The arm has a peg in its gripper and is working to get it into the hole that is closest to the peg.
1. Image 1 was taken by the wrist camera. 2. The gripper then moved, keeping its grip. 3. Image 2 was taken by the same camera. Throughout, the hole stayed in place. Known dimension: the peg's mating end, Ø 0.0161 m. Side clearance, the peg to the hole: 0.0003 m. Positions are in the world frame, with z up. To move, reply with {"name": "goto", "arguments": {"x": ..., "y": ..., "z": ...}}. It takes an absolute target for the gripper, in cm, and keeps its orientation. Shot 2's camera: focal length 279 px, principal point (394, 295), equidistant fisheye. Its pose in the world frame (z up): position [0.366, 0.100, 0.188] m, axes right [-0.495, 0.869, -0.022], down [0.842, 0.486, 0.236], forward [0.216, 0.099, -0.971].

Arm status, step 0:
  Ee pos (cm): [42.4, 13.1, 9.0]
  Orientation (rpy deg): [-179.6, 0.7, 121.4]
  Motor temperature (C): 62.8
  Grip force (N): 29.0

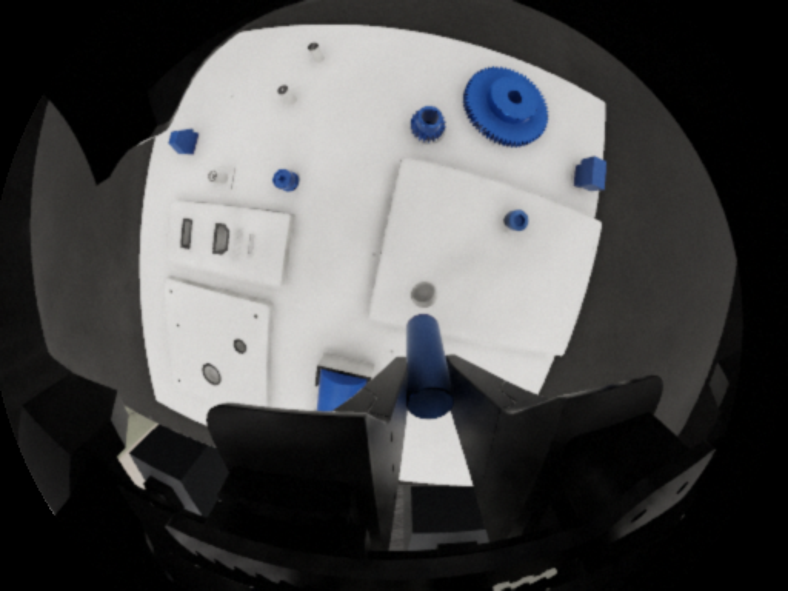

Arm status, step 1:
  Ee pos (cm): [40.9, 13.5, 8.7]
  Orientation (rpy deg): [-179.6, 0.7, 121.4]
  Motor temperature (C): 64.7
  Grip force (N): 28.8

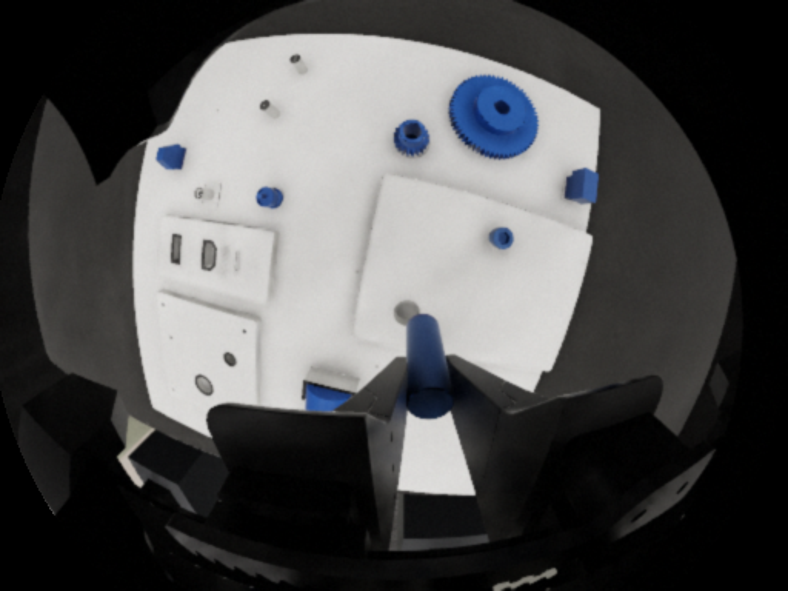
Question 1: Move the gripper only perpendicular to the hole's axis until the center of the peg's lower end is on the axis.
{"name": "goto", "arguments": {"x": 41.7, "y": 13.2, "z": 8.7}}
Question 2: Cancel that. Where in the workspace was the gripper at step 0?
[42.4, 13.1, 9.0]
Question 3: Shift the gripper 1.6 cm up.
{"name": "goto", "arguments": {"x": 40.9, "y": 13.5, "z": 10.3}}
